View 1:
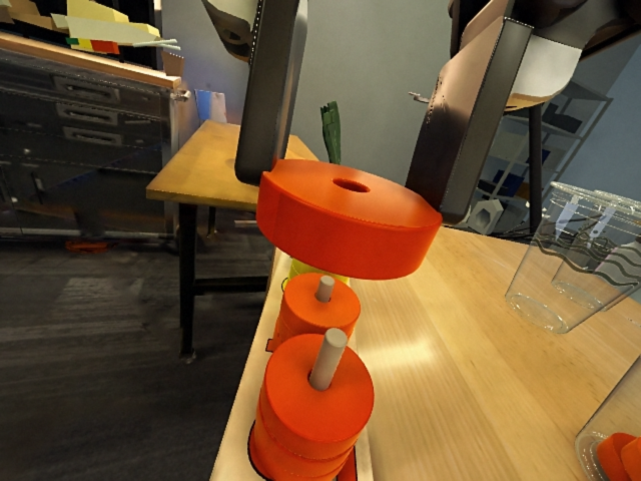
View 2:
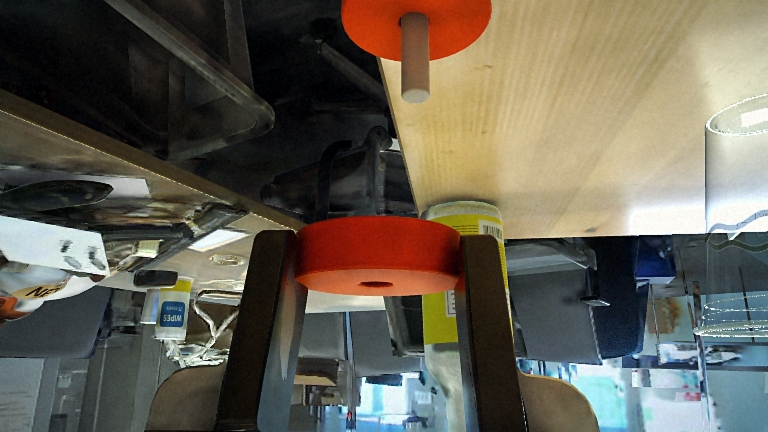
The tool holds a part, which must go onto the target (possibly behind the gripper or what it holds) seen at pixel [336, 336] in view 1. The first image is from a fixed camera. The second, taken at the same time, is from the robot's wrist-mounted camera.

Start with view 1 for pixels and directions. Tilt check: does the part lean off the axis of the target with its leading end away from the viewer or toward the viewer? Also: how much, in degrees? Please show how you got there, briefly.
If it were straight, the part would be seen about 66° from end-on
It's seen about 66° from end-on
Its rear end leans 66 - 66 = 0°
Answer: 0°

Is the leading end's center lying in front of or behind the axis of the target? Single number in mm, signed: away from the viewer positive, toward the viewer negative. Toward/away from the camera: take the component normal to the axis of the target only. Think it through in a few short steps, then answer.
View 1: leading end at (339, 229), target at (336, 336)
View 2: leading end at (378, 238), target at (416, 97)
Let g be the gap along the axis, d the offset away from view 1's camera, and s the offset to the right in view 1
s ≈ -8.2 mm
In view 1 it looks 21.0 mm out along the axis: 0.7 g + 0.71 d + 0.05 s = 21.0
In view 2 it looks 30.3 mm out along the axis: 0.87 g - 0.47 d + 0.13 s = 30.3
Solving: g = 34.2 mm, d = -3.5 mm
Answer: -3.5

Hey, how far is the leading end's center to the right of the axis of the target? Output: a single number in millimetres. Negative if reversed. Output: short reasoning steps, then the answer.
Leading end at (339, 229), target at (336, 336)
Gap along the axis ≈ 34.0 mm
Pushed straight on, it lands at (307, 334)
Its miss has a component of 28.8 px to the left
Scale that way ≈ 3.51 px/mm
Offset = 28.8 / 3.51 = 8.2 mm
Answer: -8.2

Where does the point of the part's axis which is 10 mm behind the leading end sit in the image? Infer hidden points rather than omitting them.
(352, 186)

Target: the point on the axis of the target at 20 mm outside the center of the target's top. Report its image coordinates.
(357, 282)

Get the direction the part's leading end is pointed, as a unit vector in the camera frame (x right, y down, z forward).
[-0.23, 0.86, 0.46]

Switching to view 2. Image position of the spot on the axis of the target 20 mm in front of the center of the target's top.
(417, 176)

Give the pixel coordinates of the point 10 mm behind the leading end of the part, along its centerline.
(378, 283)

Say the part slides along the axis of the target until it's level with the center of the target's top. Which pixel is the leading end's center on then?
(379, 101)

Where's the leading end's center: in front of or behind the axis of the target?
Behind

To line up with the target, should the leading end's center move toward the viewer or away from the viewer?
Toward
